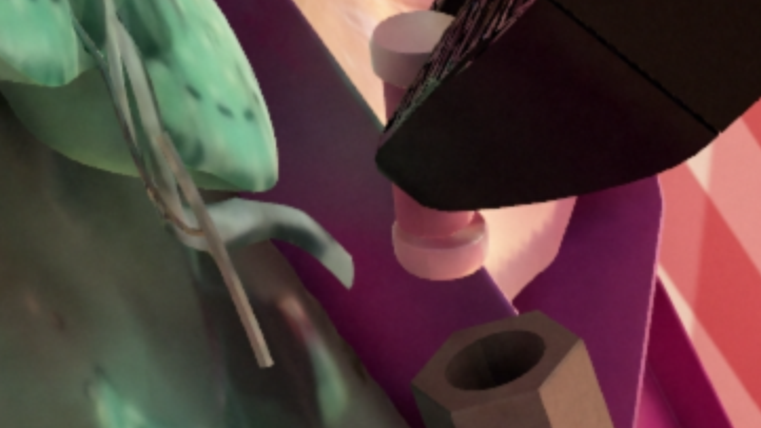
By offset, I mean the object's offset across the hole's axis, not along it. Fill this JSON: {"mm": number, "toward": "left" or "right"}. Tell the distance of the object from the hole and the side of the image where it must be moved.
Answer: {"mm": 1.8, "toward": "right"}
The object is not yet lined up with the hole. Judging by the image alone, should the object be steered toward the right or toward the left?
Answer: Toward the right
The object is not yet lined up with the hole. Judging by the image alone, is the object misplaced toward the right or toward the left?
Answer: Toward the left
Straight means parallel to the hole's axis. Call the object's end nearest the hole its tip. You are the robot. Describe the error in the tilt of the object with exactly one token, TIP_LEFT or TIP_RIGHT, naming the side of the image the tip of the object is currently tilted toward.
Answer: TIP_LEFT
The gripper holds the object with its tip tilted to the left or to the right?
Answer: The tip is tilted to the left.
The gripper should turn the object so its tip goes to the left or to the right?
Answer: So the tip goes to the right.
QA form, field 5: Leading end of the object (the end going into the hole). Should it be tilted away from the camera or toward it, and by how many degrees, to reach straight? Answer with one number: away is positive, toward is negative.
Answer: -6°
